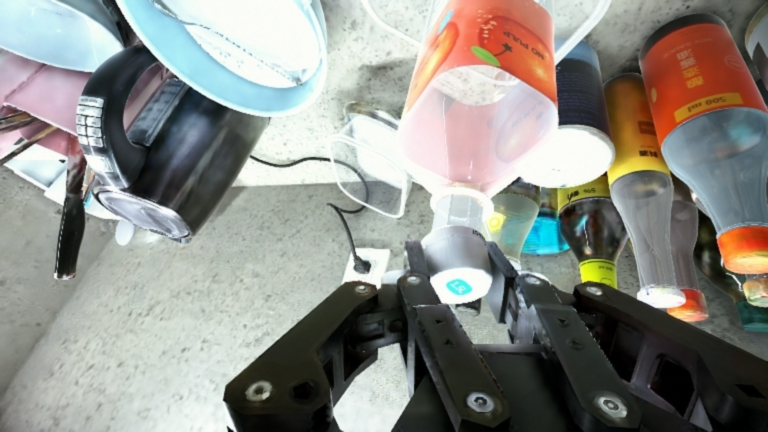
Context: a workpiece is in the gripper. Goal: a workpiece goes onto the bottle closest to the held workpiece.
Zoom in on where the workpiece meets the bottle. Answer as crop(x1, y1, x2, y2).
crop(390, 180, 530, 320)
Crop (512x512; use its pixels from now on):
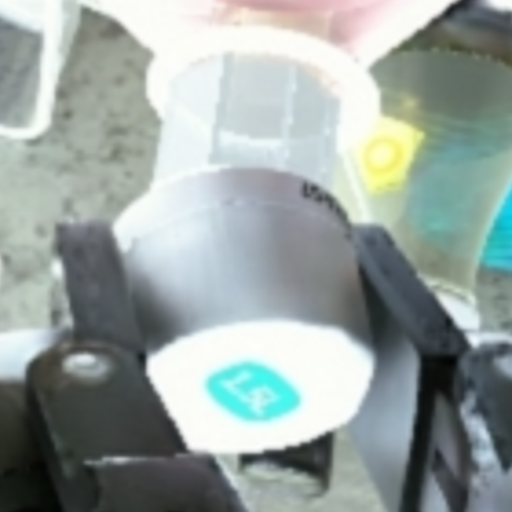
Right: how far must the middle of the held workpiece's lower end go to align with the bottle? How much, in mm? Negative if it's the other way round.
+0.7
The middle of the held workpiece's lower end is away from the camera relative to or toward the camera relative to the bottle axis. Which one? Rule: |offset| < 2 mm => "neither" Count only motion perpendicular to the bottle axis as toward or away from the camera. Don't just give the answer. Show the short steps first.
Leading end at (227, 245), bottle at (236, 212)
Gap along the axis ≈ 9.2 mm
Pushed straight on, it lands at (235, 185)
Its miss has a component of 27.3 px toward the camera
Scale that way ≈ 3.55 px/mm
Offset = 27.3 / 3.55 = 7.7 mm
=> Toward
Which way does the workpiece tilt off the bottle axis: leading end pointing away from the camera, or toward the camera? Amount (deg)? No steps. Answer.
Away, 12°
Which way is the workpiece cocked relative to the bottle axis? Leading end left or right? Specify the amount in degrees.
Left, 14°
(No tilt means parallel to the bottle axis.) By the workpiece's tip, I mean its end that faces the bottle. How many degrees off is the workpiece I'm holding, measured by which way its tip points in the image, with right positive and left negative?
-14°
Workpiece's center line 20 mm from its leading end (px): (250, 378)
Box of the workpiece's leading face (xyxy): [105, 165, 350, 315]
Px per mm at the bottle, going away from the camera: 3.4
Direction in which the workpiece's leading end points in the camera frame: [0.00, -0.72, 0.69]
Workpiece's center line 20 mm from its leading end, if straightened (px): (207, 391)
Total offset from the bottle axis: 7.7 mm
